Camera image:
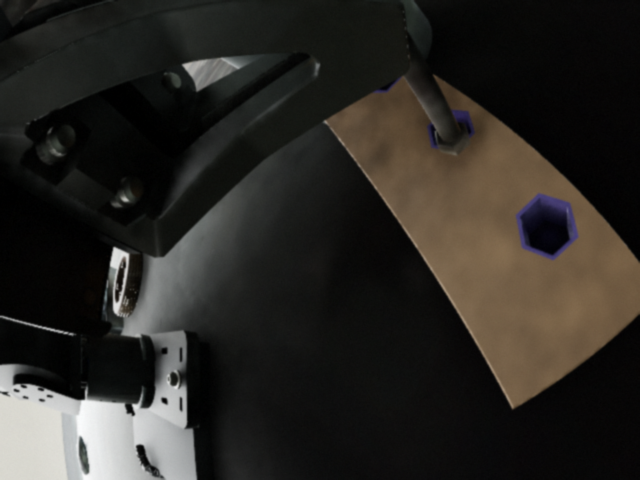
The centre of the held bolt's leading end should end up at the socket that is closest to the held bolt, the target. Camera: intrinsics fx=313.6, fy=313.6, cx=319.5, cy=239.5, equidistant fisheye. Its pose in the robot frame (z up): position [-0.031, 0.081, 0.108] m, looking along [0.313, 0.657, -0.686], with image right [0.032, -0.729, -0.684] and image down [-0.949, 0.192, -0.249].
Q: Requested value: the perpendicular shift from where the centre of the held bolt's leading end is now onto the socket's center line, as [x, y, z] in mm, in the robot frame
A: [6.9, 1.4, 0.0]
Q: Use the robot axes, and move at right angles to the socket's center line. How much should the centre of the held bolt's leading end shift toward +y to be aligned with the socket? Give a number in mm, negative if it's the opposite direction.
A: +1.4
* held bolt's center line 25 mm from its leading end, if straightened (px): (407, 82)
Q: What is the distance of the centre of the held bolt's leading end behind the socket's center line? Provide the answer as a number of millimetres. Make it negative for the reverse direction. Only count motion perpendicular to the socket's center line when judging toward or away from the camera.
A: -6.9
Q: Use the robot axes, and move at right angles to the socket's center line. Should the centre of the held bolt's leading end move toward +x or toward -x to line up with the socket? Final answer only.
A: +x
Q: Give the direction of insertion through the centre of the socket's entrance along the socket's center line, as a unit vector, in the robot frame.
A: [0.00, 0.00, -1.00]
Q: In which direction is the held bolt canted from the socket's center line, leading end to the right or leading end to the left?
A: left
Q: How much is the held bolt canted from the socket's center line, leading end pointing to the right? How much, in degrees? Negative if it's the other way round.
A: -6
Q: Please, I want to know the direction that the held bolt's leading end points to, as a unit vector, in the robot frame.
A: [-0.03, 0.10, -0.99]
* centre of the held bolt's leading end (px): (454, 142)
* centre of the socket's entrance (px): (450, 129)
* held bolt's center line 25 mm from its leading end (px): (418, 75)
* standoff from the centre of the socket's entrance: 3.2 mm
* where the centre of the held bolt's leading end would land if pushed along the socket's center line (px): (459, 147)
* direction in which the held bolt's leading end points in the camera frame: [0.60, 0.29, 0.74]
